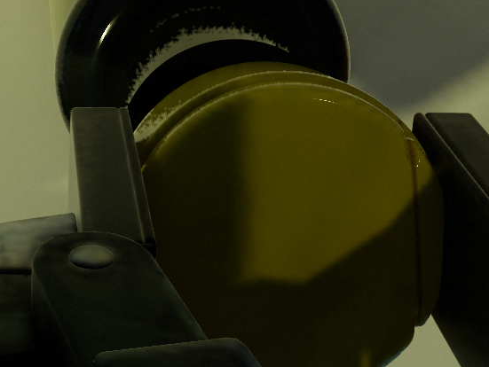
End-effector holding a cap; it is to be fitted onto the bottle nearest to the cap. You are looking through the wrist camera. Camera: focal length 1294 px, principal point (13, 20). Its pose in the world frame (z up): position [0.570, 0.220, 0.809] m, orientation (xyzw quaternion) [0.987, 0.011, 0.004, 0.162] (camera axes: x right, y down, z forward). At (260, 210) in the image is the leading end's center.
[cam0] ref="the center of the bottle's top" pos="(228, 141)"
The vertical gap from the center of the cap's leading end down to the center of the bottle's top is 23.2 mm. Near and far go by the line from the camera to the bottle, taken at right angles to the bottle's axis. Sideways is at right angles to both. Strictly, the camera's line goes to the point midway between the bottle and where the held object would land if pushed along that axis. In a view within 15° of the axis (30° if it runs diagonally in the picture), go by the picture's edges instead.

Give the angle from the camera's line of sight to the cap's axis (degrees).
19 degrees
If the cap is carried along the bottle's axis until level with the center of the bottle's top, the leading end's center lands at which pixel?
(231, 138)
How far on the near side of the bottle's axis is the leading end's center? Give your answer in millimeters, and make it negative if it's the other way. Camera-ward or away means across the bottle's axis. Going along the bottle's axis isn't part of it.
+0.2
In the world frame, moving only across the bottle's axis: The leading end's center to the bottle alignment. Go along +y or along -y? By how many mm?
-y, 0.4 mm
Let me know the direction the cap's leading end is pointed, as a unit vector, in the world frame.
[-0.01, -0.21, -0.98]
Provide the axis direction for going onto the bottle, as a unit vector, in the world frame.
[0.00, 0.00, -1.00]
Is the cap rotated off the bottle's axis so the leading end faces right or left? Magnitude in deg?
left, 5 degrees
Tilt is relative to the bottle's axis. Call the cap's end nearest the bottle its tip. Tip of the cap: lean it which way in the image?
Right
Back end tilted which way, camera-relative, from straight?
Toward the camera.
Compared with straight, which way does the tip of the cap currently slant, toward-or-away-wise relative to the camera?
Away from the camera
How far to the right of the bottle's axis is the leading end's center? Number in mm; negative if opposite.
+0.5
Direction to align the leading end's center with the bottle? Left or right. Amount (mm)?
left, 0.5 mm
